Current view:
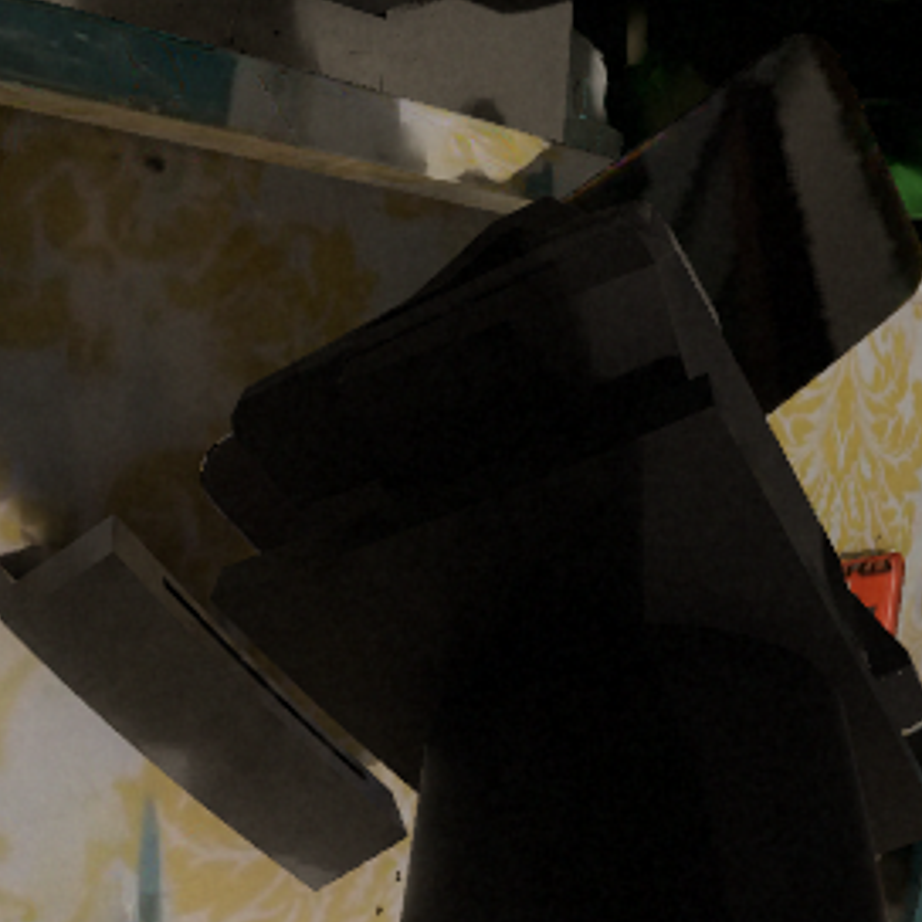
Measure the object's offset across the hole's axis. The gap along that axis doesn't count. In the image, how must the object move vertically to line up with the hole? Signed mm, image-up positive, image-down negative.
-17.3 mm
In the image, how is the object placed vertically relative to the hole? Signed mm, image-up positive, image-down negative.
+17.3 mm
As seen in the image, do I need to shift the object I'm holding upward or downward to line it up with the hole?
downward
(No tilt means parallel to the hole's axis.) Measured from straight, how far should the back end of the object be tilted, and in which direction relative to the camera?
4.1°, away from the camera
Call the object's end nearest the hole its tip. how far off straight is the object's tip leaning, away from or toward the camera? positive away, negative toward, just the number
+4.1°
